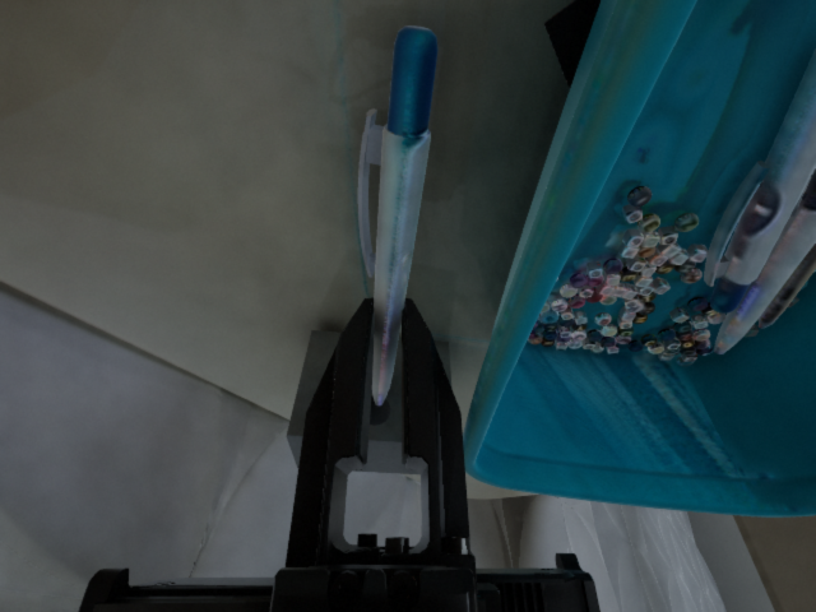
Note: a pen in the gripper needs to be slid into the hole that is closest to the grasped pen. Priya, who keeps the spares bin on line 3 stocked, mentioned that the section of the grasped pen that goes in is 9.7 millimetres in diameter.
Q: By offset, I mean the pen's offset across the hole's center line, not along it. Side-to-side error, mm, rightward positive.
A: 1.5 mm
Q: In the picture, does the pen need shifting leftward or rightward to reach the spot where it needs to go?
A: It needs shifting leftward.
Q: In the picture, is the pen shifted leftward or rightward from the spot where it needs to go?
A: It's shifted rightward.
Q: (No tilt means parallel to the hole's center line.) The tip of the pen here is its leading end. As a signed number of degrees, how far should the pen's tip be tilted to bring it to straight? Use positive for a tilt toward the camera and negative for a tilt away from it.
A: -3.4°
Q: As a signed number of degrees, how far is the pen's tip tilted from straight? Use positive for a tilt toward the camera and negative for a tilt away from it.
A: +3.4°
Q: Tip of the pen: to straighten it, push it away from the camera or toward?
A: Away
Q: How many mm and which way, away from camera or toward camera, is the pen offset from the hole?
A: 2.7 mm away from the camera.
